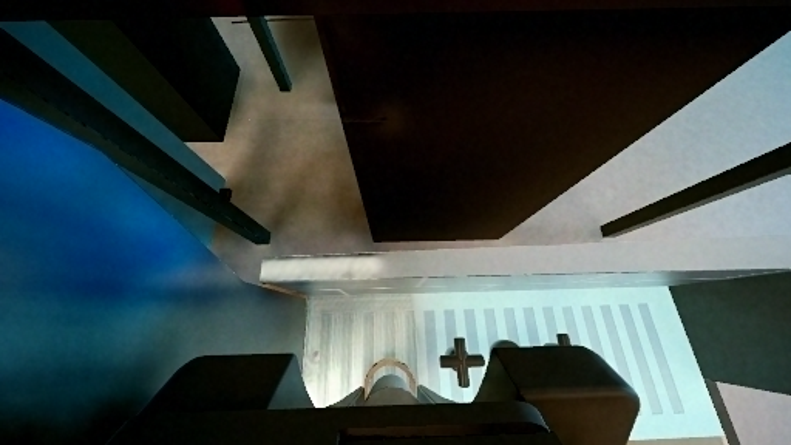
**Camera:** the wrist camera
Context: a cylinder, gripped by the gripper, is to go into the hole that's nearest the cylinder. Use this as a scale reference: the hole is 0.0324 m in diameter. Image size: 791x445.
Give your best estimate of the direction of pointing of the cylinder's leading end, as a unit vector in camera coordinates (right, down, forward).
[-0.03, 0.46, 0.89]

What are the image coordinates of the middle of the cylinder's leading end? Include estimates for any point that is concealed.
(390, 398)

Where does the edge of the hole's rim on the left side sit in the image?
(368, 390)

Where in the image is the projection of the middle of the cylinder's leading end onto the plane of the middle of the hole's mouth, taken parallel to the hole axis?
(390, 392)

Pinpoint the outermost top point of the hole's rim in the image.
(390, 365)

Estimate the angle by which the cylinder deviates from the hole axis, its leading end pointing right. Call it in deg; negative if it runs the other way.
0

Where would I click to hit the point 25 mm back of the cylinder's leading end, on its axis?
(390, 403)

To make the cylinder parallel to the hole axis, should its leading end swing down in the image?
no

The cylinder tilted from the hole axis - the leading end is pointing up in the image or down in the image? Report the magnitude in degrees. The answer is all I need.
down, 7°

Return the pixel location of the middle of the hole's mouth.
(389, 389)
